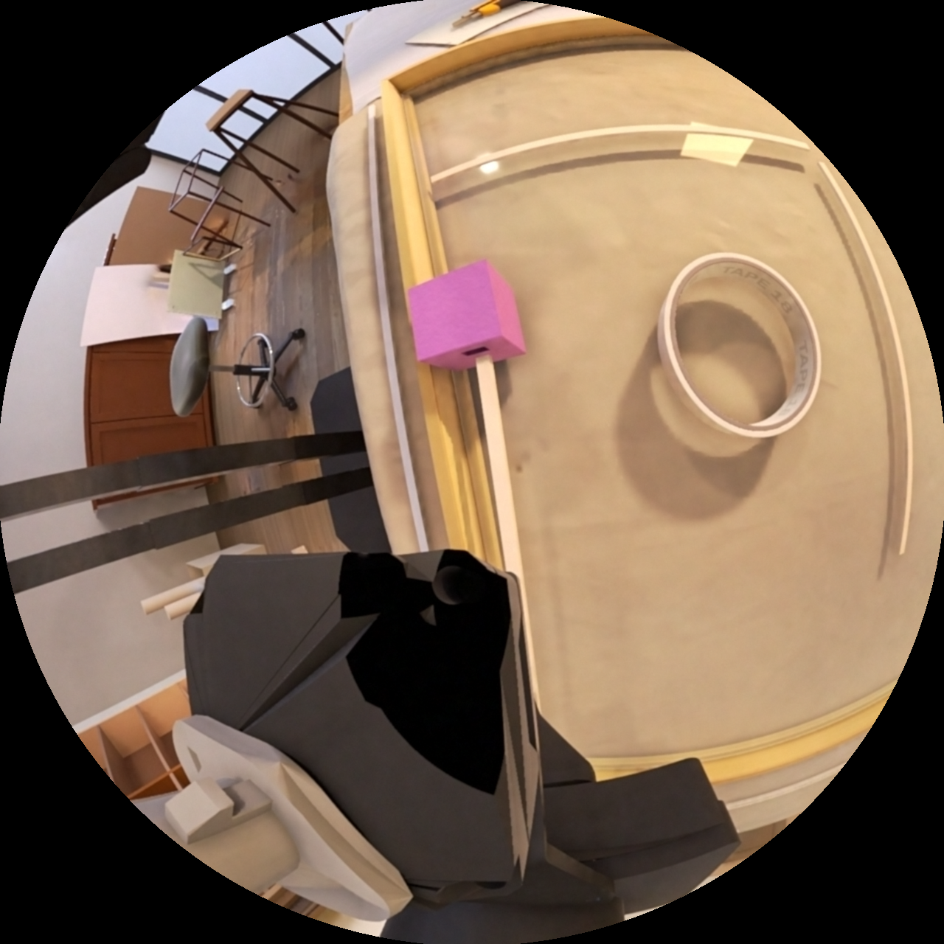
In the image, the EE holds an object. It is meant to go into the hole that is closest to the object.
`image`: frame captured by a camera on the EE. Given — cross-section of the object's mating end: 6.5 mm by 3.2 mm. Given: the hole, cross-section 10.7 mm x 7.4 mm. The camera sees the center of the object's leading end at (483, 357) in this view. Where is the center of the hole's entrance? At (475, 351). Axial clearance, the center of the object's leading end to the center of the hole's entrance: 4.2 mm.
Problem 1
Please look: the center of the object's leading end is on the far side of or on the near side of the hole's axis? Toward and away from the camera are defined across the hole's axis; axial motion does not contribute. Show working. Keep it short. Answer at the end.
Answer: Leading end at (483, 357), hole at (475, 351)
Gap along the axis ≈ 4.2 mm
Pushed straight in, it lands at (481, 347)
Its miss has a component of 3.1 px to the near side
Scale that way ≈ 0.66 px/mm
Offset = 3.1 / 0.66 = 4.7 mm
Answer: Near side

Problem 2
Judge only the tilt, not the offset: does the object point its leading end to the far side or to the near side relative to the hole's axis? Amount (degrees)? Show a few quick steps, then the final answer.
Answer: If it were straight, the object would be seen about 76° from end-on
It's seen about 70° from end-on
Its tail end leans 76 - 70 = 6° to the near side, so its leading end points to the far side
Answer: Far side, 6°

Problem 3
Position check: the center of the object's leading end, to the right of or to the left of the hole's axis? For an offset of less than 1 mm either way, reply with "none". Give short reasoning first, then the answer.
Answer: Leading end at (483, 357), hole at (475, 351)
Gap along the axis ≈ 4.2 mm
Pushed straight in, it lands at (481, 347)
Its miss has a component of 7.0 px right
Scale that way ≈ 2.47 px/mm
Offset = 7.0 / 2.47 = 2.8 mm
Answer: Right

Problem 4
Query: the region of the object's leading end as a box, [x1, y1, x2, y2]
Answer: [475, 354, 491, 360]

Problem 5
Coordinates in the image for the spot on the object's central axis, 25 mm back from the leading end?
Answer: (494, 417)

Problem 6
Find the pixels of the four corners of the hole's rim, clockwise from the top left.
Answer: (459, 353), (483, 346), (490, 349), (467, 356)

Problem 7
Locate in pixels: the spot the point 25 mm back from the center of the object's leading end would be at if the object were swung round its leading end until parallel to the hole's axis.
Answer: (494, 418)
